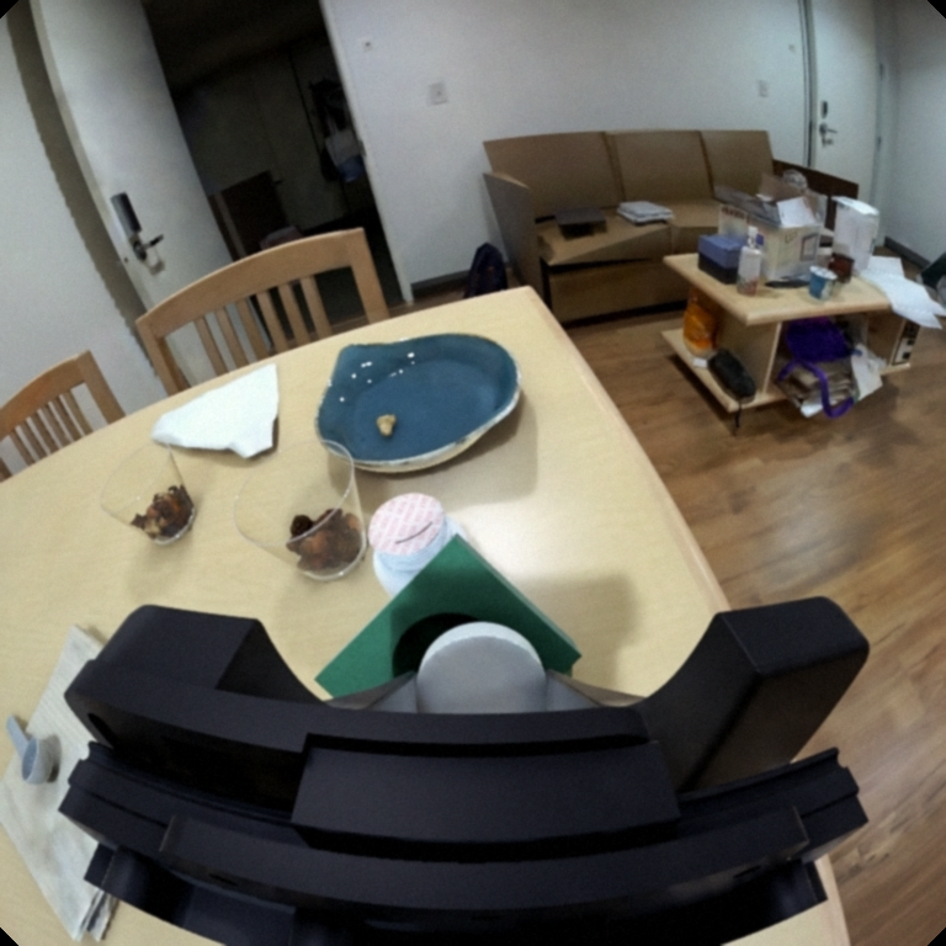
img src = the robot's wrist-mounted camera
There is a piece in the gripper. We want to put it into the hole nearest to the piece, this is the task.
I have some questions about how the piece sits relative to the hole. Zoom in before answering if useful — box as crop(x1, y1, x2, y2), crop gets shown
crop(340, 530, 660, 850)
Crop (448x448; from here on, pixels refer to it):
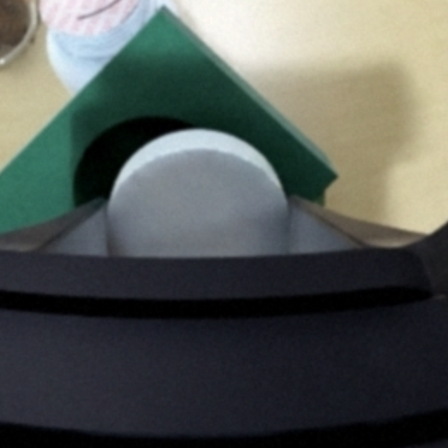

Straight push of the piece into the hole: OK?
No. Tilt the piece's back end 3° away from the viewer, pivoting on its leading end. Move the piece 11.3 mm to the left and 1.5 mm away from the viewer. Then push it straight in.

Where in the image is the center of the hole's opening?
(155, 195)

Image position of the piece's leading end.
(197, 210)

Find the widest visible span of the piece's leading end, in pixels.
172 px

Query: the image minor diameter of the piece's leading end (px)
155 px

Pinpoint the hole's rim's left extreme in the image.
(72, 185)

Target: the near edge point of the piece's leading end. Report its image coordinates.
(205, 129)

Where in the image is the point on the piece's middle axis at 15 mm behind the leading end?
(198, 233)

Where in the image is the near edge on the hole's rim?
(163, 116)

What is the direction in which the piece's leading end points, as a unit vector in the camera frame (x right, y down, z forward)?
[0.00, 0.09, 1.00]

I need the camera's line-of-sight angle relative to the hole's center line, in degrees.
23°

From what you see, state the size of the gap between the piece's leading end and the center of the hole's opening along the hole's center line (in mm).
11.3 mm

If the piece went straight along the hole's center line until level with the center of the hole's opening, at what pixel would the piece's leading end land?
(197, 194)
